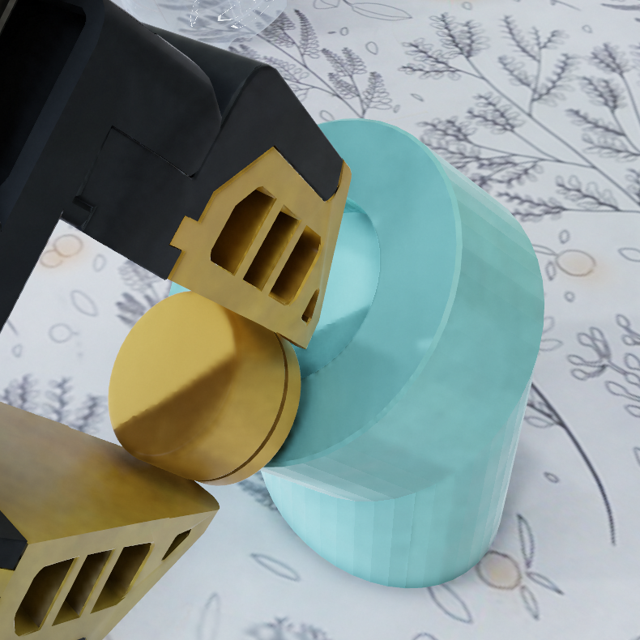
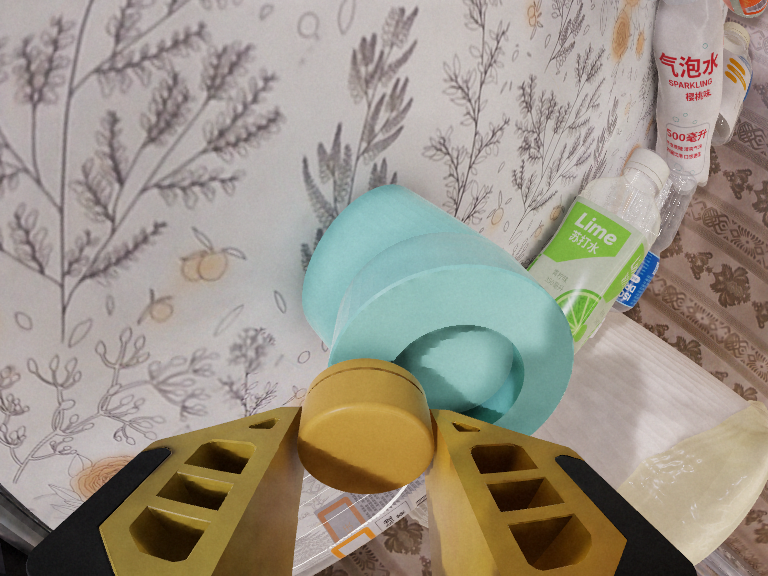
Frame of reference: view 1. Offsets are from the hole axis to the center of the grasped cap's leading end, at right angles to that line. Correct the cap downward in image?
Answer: No
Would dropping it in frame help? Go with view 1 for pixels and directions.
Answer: No
